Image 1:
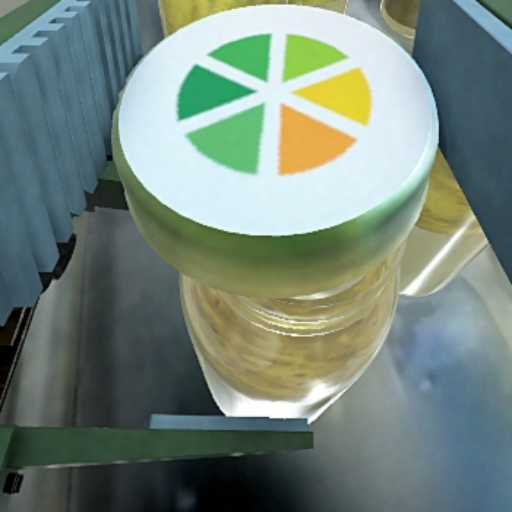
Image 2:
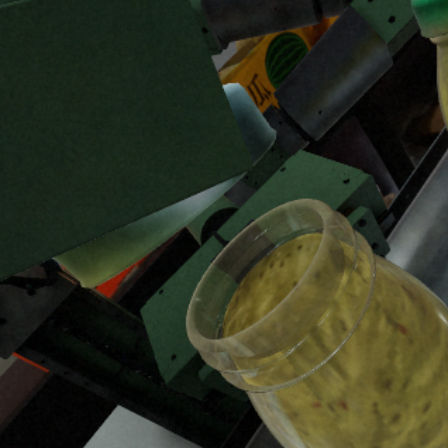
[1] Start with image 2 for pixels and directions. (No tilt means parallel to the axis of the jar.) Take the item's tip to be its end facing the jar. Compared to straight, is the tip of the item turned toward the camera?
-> Yes

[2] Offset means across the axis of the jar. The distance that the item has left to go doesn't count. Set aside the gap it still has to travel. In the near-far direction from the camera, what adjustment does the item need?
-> Move it nearer the camera.

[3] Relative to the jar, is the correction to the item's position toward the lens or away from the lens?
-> Toward the lens

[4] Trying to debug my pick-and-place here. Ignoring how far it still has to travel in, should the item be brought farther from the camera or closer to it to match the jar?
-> Closer

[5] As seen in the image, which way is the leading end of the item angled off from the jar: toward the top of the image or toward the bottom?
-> bottom

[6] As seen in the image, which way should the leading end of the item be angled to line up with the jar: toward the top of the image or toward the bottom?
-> top

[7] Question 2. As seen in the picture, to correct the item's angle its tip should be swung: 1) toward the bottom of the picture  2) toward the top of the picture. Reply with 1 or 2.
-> 2
